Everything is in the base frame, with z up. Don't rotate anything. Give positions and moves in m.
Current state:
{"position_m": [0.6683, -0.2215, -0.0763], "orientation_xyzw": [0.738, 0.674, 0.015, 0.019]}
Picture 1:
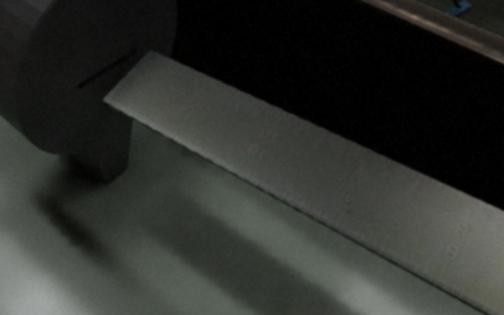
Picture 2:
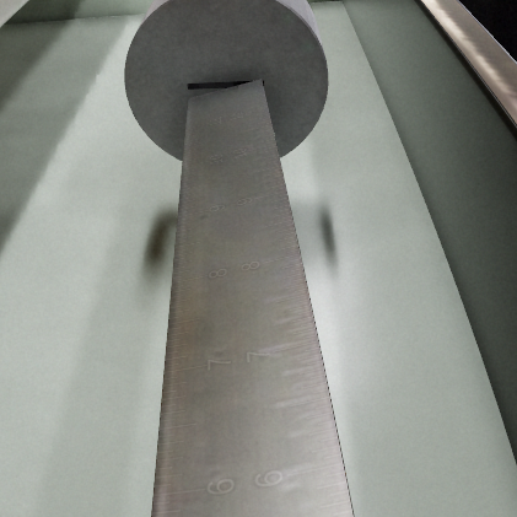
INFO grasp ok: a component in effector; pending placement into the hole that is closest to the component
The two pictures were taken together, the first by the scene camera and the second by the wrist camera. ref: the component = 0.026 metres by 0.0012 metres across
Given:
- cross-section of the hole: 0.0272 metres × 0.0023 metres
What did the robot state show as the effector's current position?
[0.6683, -0.2215, -0.0763]

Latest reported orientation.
[0.738, 0.674, 0.015, 0.019]
